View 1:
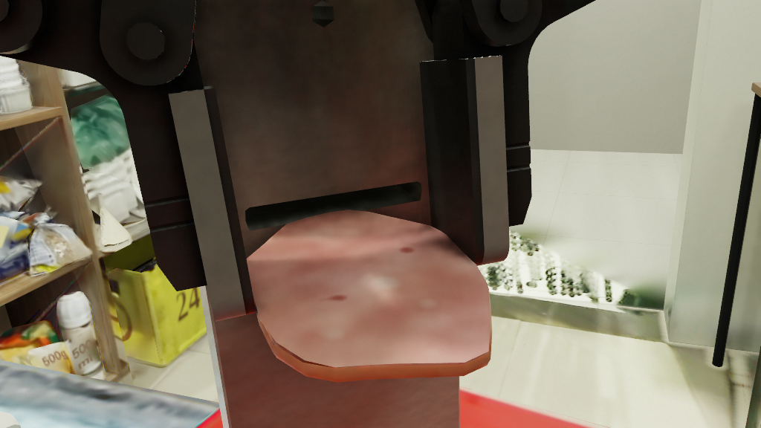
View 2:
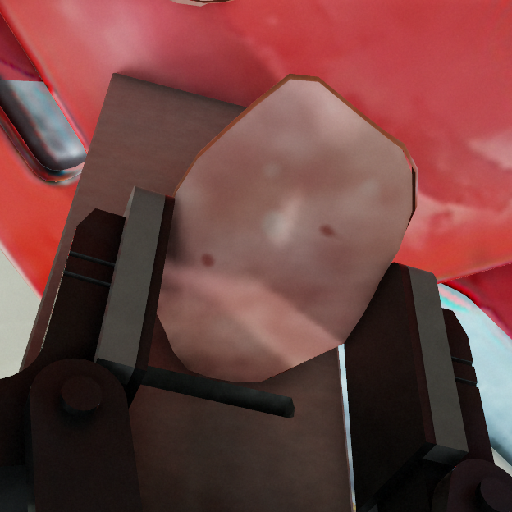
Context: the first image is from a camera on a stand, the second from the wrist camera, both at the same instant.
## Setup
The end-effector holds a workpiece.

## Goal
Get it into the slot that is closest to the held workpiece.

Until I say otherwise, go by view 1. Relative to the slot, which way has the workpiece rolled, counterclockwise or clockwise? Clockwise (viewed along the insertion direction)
Counterclockwise

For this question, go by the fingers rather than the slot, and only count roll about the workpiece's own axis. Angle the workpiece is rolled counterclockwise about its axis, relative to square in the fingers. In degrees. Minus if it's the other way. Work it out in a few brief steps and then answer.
Across its leading end, its midline runs from [282, 226] to [346, 212]
Square in the fingers, that would run from [282, 225] to [346, 213]
So it's rolled about 2° counterclockwise
Final answer: 2

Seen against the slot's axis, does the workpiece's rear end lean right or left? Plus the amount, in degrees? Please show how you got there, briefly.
Leading end at [315, 219]
50 mm back along its center line: [399, 325]
If it were straight, that would be at [400, 319]
The difference has a component of 0.9 px left
At about 6.04 px/mm, that's 0.9 / 6.04 = 0.1 mm
Its rear end leans asin(0.1 / 50) = 0° that way
Final answer: 0°

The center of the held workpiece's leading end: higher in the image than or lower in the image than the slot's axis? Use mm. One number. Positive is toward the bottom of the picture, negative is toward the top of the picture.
2.3

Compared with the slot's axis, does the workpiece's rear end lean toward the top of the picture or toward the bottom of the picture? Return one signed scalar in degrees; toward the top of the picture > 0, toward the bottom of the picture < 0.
-1

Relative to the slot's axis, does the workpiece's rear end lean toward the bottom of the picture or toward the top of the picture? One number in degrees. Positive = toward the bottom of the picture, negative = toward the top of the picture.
1

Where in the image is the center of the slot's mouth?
[338, 204]

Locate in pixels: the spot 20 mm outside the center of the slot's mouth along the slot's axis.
[367, 232]

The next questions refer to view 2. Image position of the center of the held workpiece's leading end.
[222, 377]

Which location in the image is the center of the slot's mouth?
[188, 385]

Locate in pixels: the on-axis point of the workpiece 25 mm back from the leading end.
[261, 282]

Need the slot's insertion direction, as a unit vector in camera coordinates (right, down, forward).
[-0.25, 0.74, 0.62]

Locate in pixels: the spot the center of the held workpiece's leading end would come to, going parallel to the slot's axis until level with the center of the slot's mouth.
[219, 384]

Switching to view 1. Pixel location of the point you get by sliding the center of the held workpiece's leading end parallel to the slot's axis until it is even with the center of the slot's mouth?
[312, 216]

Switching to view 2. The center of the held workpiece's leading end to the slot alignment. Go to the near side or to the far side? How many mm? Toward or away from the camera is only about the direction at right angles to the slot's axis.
3.2 mm to the near side

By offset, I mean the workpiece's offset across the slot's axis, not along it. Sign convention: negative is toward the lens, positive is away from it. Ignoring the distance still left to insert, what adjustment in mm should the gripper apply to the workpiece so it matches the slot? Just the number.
-3.2
